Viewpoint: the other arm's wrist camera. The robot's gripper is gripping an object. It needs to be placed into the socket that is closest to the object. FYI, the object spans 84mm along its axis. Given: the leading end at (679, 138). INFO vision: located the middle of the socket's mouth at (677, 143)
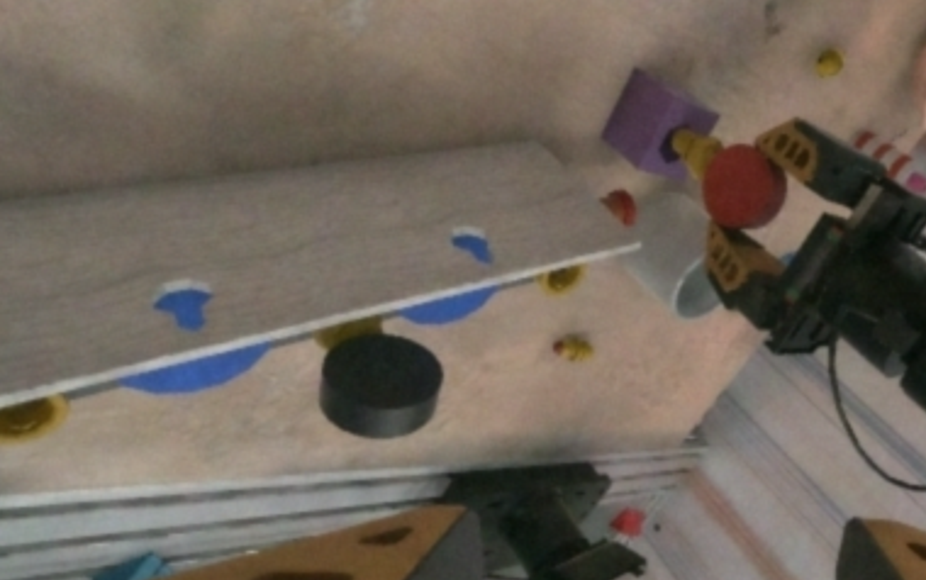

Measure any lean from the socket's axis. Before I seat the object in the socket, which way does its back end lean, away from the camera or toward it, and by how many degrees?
Away from the camera, by 2.6 degrees.
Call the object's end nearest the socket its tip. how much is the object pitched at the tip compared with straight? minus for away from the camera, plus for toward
+2.6°
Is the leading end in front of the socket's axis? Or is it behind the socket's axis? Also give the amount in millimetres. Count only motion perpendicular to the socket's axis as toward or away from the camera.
Unclear from this view: probably between 10 mm in front and 0 mm. A closer look or another angle would help.
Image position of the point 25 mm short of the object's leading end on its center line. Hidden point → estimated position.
(705, 158)
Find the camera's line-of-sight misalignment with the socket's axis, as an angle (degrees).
49.9°
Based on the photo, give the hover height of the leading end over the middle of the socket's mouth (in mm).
2 mm
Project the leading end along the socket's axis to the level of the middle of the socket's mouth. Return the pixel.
(677, 136)
